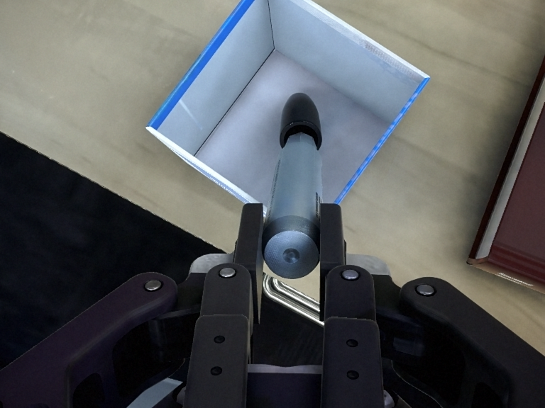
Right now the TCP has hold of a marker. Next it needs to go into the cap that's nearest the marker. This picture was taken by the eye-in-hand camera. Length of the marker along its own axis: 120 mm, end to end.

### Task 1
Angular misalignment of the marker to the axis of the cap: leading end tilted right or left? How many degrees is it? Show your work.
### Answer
Leading end at [300, 147]
50 mm back along its center line: [297, 182]
If it were straight, that would be at [302, 199]
The difference has a component of 4.5 px left
At about 2.33 px/mm, that's 4.5 / 2.33 = 1.9 mm
Its rear end leans asin(1.9 / 50) = 2° that way, so its leading end points right
Answer: Right, 2°
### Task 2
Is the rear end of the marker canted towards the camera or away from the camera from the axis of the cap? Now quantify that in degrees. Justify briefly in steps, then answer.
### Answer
If it were straight, the marker would be seen about 27° from end-on
It's seen about 17° from end-on
Its rear end leans 27 - 17 = 10° towards the camera, so its leading end points away from the camera
Answer: Towards, 10°
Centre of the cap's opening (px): [300, 140]
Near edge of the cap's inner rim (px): [300, 124]
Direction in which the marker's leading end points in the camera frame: [0.07, -0.39, 0.92]
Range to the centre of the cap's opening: 29.9 cm
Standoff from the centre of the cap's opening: 8.5 mm
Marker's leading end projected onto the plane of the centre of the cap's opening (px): [300, 140]
